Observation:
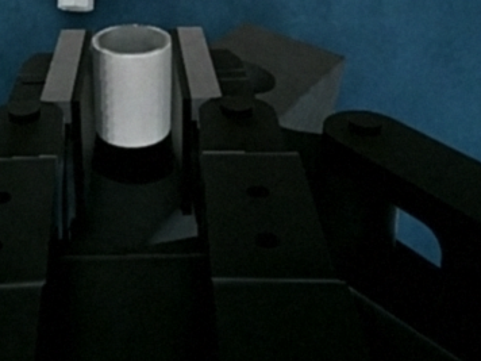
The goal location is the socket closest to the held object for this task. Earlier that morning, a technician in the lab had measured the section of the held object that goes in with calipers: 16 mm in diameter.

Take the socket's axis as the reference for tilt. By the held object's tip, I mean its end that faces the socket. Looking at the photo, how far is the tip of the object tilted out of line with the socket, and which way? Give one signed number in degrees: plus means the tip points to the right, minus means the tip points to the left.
7°
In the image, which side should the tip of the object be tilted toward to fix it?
Left
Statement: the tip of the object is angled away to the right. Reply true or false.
true
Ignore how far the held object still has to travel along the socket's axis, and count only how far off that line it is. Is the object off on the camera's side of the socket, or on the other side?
the camera's side
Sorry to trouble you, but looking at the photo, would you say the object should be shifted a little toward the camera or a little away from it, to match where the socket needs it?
away
